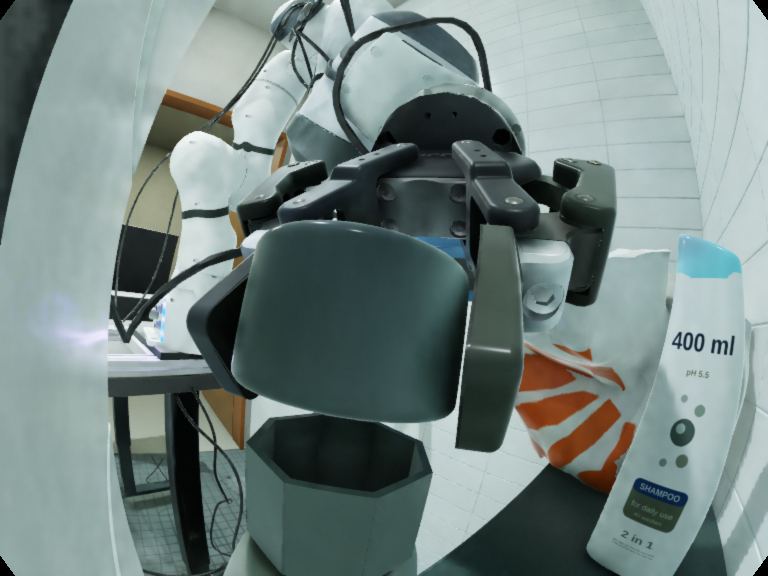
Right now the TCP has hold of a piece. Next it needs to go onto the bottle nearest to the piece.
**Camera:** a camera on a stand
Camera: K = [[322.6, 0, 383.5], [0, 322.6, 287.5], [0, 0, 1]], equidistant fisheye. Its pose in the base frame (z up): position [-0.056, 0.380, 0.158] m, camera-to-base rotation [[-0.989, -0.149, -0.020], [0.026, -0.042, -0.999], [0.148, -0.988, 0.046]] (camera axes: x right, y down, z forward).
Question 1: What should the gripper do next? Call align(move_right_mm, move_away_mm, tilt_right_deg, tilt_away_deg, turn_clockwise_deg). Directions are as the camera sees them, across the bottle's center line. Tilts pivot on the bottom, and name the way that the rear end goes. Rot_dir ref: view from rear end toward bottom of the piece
align(1.0, -0.3, -1, -10, 0)

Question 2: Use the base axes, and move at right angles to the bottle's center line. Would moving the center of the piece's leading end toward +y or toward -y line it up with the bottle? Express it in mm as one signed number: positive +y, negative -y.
0.2

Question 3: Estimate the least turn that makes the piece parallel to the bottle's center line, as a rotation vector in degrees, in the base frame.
[-10, 1, 0]

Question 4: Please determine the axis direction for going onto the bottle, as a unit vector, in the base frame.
[0.00, 0.00, -1.00]
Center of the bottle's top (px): (342, 445)
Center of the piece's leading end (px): (342, 400)
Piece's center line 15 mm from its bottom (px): (357, 311)
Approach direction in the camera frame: [-0.15, 0.99, -0.05]
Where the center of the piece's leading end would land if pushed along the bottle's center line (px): (336, 444)
